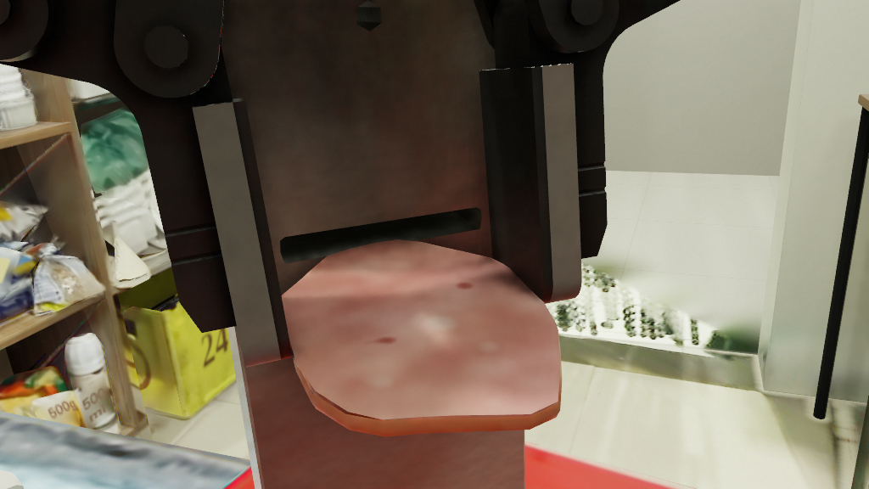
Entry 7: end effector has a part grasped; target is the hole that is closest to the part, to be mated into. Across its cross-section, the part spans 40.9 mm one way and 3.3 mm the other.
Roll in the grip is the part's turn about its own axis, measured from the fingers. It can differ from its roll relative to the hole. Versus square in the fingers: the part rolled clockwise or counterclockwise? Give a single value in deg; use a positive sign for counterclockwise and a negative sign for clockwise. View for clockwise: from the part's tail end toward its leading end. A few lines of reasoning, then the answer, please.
Across its leading end, its midline runs from [322, 259] to [396, 242]
Square in the fingers, that would run from [322, 258] to [396, 243]
So it's rolled about 2° counterclockwise
Answer: 2

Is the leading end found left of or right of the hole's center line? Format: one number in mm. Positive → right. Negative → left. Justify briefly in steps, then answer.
Leading end at [360, 250], hole at [386, 233]
Gap along the axis ≈ 2.1 mm
Pushed straight in, it lands at [357, 247]
Its miss has a component of 29.3 px left
Scale that way ≈ 4.78 px/mm
Offset = 29.3 / 4.78 = 6.1 mm
Answer: -6.1

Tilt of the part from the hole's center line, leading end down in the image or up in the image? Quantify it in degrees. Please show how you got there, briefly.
Leading end at [360, 250]
50 mm back along its center line: [456, 371]
If it were straight, that would be at [457, 365]
The difference has a component of 6.4 px down in the image
At about 6.52 px/mm, that's 6.4 / 6.52 = 1.0 mm
Its tail end leans asin(1.0 / 50) = 1° that way, so its leading end points up in the image
Answer: Up, 1°

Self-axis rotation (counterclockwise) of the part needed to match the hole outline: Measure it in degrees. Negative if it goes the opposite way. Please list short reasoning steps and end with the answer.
Across its leading end, its midline runs from [322, 259] to [396, 242]
Matched to the hole, that would run from [322, 257] to [396, 244]
So it's rolled about 3° counterclockwise
Answer: -3

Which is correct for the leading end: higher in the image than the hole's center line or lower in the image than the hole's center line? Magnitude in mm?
Lower, 2.3 mm

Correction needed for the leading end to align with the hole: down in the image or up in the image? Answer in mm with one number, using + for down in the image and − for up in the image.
-2.3

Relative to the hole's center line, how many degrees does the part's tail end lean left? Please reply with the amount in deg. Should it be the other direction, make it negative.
0

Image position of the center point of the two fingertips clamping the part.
[402, 282]

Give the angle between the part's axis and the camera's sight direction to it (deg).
25°

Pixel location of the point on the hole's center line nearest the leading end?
[389, 236]

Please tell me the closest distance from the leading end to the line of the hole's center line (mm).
6.5 mm
